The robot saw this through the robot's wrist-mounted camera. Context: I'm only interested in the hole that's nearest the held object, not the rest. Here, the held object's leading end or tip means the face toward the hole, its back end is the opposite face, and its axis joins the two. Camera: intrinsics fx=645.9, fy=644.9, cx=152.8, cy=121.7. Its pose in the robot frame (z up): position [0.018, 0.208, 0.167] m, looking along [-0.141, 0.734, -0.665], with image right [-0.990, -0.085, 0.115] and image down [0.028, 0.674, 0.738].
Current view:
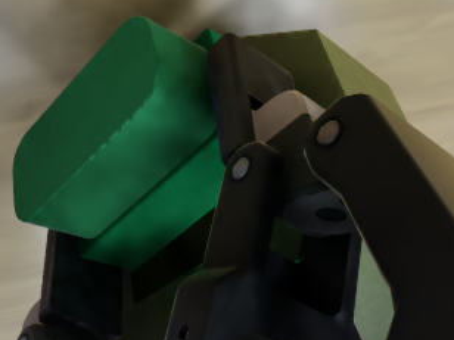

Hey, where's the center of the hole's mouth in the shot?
(205, 201)
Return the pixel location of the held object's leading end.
(193, 166)
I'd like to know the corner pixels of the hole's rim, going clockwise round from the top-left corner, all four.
(124, 209), (280, 91), (315, 191), (134, 305)
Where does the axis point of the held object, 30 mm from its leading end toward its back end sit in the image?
(106, 133)
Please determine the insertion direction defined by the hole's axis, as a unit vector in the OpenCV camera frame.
[0.74, 0.38, 0.55]
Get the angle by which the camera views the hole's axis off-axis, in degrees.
49°
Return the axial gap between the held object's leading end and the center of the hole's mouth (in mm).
5.5 mm
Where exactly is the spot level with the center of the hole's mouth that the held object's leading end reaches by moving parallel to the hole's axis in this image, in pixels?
(207, 173)
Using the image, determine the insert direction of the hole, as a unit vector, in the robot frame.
[-0.80, 0.60, 0.00]
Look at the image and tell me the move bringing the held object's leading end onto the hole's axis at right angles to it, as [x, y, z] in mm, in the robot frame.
[1.8, 2.3, 8.0]
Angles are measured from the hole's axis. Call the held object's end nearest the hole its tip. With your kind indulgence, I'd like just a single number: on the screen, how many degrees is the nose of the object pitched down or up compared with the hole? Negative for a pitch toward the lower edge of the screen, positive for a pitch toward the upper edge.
+4°
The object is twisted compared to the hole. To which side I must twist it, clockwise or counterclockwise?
Clockwise
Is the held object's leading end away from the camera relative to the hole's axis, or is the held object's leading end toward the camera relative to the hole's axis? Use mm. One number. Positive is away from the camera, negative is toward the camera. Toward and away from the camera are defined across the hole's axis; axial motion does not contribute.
4.2
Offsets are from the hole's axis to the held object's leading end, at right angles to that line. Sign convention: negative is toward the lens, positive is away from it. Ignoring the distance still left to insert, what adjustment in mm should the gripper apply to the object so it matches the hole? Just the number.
-4.2
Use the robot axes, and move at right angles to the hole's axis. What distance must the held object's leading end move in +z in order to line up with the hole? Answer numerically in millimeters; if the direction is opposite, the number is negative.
8.0
